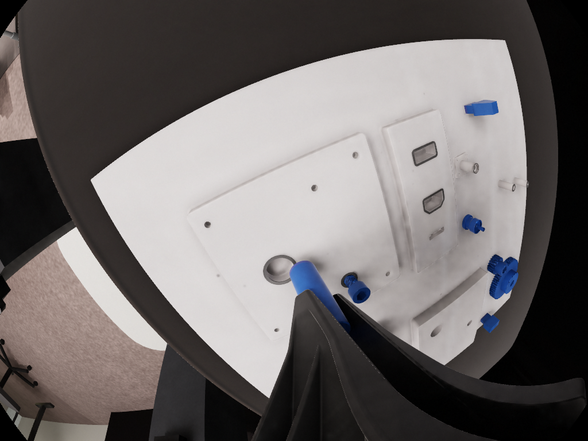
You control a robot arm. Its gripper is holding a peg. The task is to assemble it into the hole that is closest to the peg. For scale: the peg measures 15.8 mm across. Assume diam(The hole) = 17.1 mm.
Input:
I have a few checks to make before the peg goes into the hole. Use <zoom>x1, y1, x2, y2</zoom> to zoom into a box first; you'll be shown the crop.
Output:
<zoom>250, 200, 370, 320</zoom>
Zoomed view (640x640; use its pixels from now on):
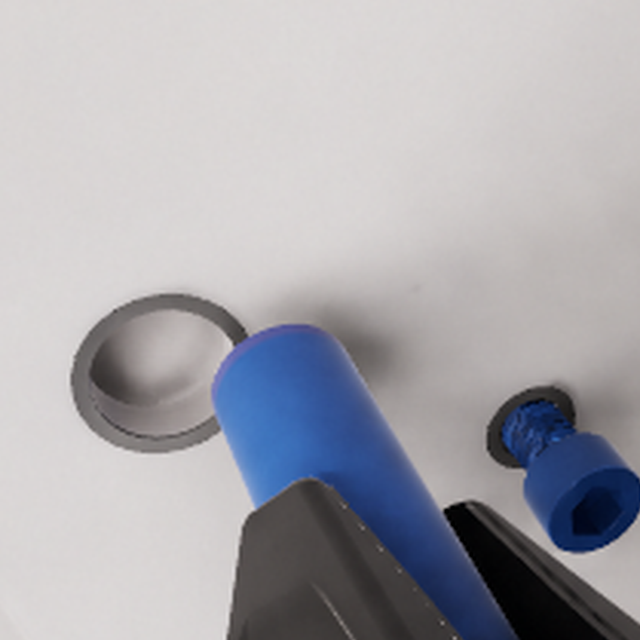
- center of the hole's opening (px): (164, 376)
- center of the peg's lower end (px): (280, 382)
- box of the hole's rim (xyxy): [88, 310, 237, 439]
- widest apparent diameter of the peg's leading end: 144 px
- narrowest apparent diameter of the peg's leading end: 110 px
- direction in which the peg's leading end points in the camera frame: [-0.25, -0.39, 0.88]

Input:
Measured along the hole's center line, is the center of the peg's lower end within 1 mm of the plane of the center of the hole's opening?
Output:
no
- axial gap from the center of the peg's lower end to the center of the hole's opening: 7.1 mm
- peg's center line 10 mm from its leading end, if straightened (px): (304, 431)
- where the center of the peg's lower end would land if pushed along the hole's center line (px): (265, 350)

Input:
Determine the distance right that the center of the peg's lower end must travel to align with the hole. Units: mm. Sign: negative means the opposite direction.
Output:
-11.8

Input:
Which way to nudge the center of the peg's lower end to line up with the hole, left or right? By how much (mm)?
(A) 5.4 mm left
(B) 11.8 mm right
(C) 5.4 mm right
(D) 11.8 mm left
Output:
D

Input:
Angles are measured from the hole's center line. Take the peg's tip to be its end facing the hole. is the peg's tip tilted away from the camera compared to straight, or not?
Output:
no

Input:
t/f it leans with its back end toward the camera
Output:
false
